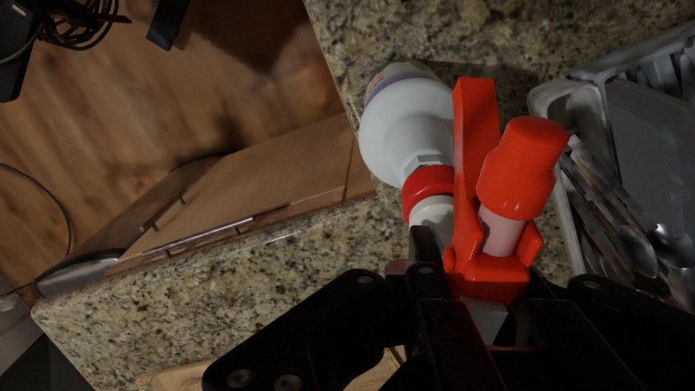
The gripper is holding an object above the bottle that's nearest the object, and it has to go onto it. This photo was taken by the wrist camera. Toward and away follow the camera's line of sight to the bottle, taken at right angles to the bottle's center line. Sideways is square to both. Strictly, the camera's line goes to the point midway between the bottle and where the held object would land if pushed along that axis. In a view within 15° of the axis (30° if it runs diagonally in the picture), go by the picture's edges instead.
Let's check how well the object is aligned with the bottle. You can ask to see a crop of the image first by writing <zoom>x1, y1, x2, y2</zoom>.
<zoom>310, 60, 570, 320</zoom>
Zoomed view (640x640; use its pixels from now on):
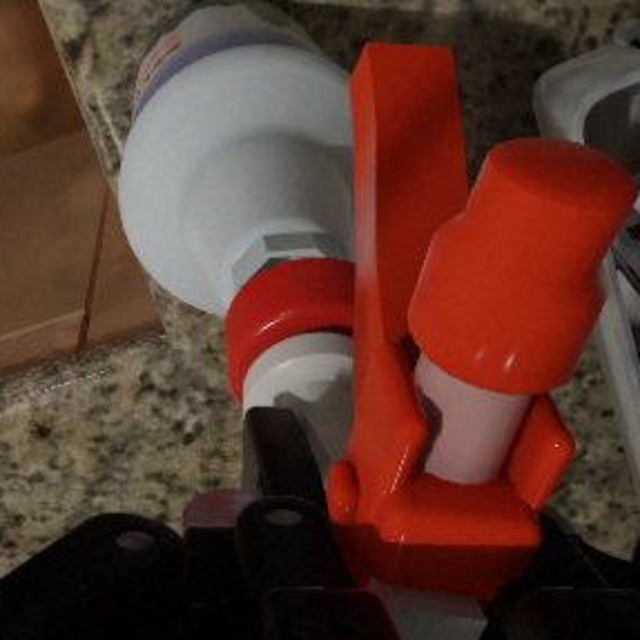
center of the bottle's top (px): [292, 303]
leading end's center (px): [309, 326]
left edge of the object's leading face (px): [227, 346]
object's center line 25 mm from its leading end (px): [325, 415]
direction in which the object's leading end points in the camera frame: [0.06, -0.64, 0.77]
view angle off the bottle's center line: 24°
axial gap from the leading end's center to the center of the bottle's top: 29.6 mm
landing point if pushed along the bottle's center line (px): [291, 271]
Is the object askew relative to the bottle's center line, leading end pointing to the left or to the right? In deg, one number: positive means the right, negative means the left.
5
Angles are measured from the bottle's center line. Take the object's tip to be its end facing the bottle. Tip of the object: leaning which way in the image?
Right
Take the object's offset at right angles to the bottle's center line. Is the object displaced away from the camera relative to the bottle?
No
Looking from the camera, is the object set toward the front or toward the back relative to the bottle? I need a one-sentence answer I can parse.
It is set toward the front.
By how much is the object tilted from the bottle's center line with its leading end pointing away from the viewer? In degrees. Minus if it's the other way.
-14
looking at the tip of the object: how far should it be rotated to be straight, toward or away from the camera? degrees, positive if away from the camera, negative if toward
+14°
